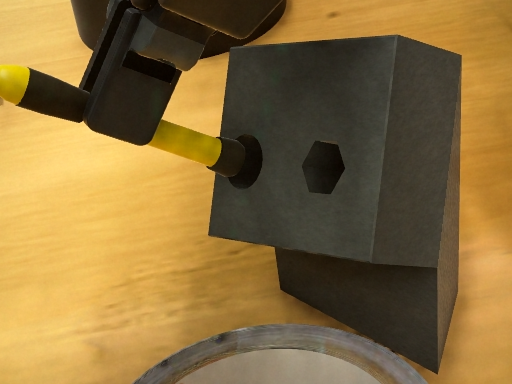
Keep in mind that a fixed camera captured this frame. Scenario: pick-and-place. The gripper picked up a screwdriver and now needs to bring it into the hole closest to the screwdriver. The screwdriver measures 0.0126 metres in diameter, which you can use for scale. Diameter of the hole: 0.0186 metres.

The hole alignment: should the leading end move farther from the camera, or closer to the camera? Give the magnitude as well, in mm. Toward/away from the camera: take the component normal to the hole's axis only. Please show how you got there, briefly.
Leading end at [236, 160], hole at [243, 161]
Gap along the axis ≈ 3.0 mm
Pushed straight in, it lands at [242, 161]
Its miss has a component of 0.9 px farther from the camera
Scale that way ≈ 1.94 px/mm
Offset = 0.9 / 1.94 = 0.5 mm
Final answer: 0.5 mm closer
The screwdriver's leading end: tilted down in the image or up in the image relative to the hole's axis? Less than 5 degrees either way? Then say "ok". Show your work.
Leading end at [236, 160]
50 mm back along its center line: [100, 113]
If it were straight, that would be at [108, 140]
The difference has a component of 25.8 px up in the image
At about 3.32 px/mm, that's 25.8 / 3.32 = 7.8 mm
Its back end leans asin(7.8 / 50) = 9° that way, so its leading end points down in the image
Final answer: down
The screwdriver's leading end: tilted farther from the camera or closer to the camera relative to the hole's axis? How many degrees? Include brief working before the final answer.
If it were straight, the screwdriver would be seen about 50° from end-on
It's seen about 62° from end-on
Its back end leans 62 - 50 = 12° farther from the camera, so its leading end points closer to the camera
Final answer: 12 degrees closer
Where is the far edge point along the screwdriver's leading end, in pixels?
[227, 159]
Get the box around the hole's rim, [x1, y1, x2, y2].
[225, 134, 262, 189]
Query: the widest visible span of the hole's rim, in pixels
56
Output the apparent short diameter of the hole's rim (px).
36
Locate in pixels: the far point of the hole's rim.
[226, 159]
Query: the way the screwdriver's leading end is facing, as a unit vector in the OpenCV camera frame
[0.82, 0.27, 0.50]
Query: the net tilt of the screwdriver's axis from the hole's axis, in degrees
14
